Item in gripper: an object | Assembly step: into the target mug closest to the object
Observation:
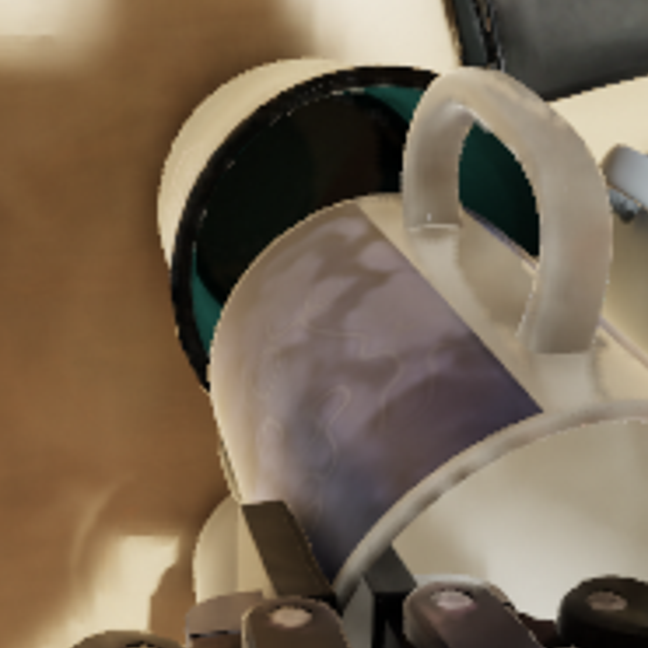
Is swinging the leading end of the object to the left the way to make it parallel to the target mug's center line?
no
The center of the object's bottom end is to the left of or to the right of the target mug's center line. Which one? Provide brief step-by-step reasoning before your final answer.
Leading end at (379, 357), target mug at (382, 278)
Gap along the axis ≈ 33.7 mm
Pushed straight in, it lands at (342, 313)
Its miss has a component of 38.1 px to the left
Scale that way ≈ 3.93 px/mm
Offset = 38.1 / 3.93 = 9.7 mm
So: left
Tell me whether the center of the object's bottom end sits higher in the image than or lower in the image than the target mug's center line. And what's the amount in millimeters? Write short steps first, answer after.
Leading end at (379, 357), target mug at (382, 278)
Gap along the axis ≈ 33.7 mm
Pushed straight in, it lands at (342, 313)
Its miss has a component of 34.2 px toward the bottom of the picture
Scale that way ≈ 3.96 px/mm
Offset = 34.2 / 3.96 = 8.6 mm
So: lower, 8.6 mm
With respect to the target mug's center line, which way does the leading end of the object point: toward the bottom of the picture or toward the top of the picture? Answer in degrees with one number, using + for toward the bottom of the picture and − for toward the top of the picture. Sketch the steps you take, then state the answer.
Leading end at (379, 357)
50 mm back along its center line: (461, 481)
If it were straight, that would be at (454, 448)
The difference has a component of 35.1 px toward the bottom of the picture
At about 5.22 px/mm, that's 35.1 / 5.22 = 6.7 mm
Its tail end leans asin(6.7 / 50) = 8° that way, so its leading end points toward the top of the picture
So: -8
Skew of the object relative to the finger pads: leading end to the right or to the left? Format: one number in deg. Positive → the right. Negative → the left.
-2
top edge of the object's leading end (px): (397, 191)
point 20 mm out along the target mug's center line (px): (406, 300)
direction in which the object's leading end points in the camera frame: [-0.09, -0.38, 0.92]
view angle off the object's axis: 32 degrees
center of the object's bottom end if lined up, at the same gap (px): (424, 318)
